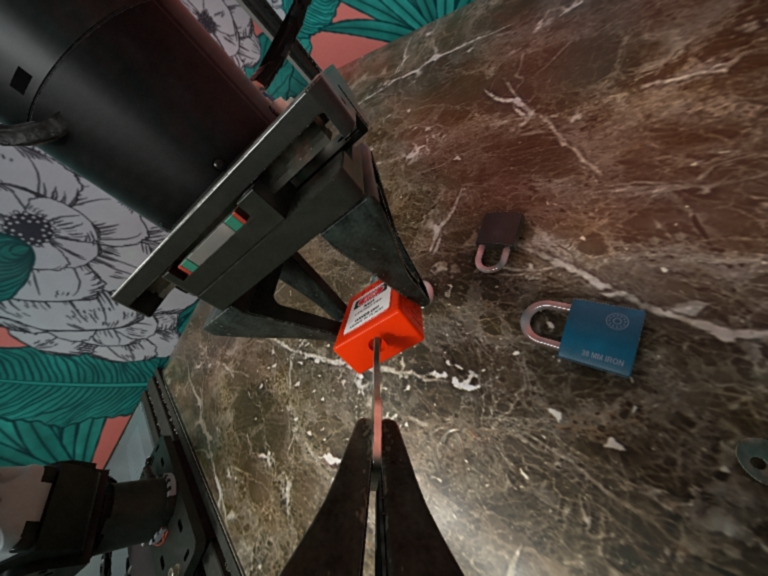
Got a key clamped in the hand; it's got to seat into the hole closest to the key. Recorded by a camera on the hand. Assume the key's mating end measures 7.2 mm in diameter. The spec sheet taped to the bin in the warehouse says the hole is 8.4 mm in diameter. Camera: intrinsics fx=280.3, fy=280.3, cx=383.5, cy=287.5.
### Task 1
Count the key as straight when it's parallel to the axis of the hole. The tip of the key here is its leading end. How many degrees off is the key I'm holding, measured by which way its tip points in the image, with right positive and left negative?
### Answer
-5°
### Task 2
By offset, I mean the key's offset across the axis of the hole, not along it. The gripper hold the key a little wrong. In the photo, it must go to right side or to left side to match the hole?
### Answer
Right side
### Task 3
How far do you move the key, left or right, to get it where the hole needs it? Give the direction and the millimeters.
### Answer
1 mm right
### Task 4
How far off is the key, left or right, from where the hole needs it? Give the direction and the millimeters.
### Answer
1 mm left
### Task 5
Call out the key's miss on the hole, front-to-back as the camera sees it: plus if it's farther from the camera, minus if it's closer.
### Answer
-6 mm
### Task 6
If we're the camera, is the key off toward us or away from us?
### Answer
toward us
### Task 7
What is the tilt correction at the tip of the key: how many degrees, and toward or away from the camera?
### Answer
3° away from the camera
